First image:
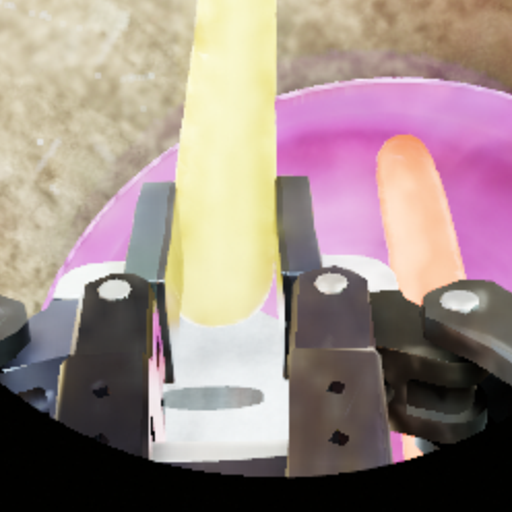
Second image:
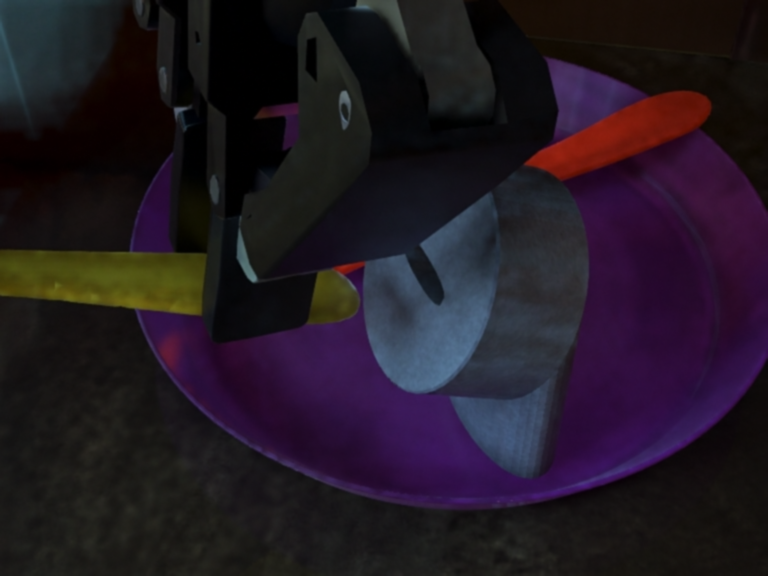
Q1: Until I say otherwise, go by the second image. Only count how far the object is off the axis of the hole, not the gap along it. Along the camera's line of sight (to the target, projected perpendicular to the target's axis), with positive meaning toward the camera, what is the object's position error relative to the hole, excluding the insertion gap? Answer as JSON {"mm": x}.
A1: {"mm": -6.9}
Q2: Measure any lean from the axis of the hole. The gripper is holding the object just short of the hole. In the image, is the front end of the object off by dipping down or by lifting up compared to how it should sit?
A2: up
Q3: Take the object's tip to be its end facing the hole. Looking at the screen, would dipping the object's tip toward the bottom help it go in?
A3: Yes
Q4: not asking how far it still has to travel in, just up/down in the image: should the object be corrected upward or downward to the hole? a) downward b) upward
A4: b
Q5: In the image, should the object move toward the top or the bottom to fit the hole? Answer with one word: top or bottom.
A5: top
